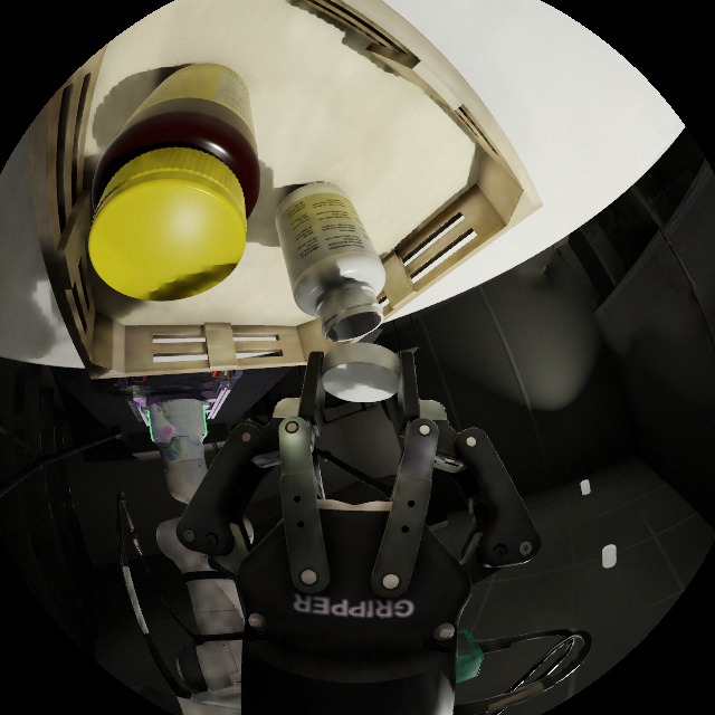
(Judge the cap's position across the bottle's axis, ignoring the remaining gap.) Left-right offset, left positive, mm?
3.4 mm

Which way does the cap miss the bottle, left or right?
left

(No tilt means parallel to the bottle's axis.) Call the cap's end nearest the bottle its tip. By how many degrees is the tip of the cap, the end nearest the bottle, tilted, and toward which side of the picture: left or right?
18° to the right

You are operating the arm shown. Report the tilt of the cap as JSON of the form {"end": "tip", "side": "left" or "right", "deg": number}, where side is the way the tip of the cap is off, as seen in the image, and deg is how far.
{"end": "tip", "side": "right", "deg": 18}

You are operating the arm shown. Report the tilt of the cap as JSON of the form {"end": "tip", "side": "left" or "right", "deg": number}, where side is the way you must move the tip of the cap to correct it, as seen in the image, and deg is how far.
{"end": "tip", "side": "left", "deg": 18}

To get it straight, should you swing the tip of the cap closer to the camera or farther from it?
closer

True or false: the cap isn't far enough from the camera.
True

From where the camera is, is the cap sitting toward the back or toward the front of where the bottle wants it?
front
